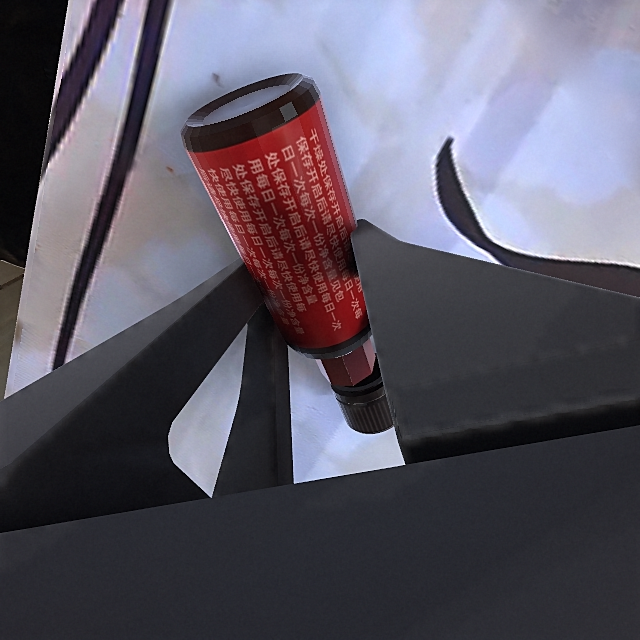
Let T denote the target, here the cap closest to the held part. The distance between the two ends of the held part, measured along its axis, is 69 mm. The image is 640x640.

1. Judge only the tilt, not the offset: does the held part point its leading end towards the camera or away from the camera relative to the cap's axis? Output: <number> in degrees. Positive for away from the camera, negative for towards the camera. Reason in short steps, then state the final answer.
If it were straight, the held part would be seen about 58° from end-on
It's seen about 44° from end-on
Its tail end leans 58 - 44 = 14° towards the camera, so its leading end points away from the camera
Answer: +14
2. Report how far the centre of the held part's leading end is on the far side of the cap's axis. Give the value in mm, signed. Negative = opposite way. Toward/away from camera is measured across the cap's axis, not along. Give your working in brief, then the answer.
Leading end at (348, 364), cap at (361, 371)
Gap along the axis ≈ 7.7 mm
Pushed straight in, it lands at (356, 386)
Its miss has a component of 12.9 px towards the camera
Scale that way ≈ 1.98 px/mm
Offset = 12.9 / 1.98 = 6.5 mm
Answer: -6.5
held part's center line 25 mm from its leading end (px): (321, 295)
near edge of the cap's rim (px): (366, 385)
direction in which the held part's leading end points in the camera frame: [0.30, 0.72, 0.63]
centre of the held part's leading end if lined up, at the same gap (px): (353, 349)
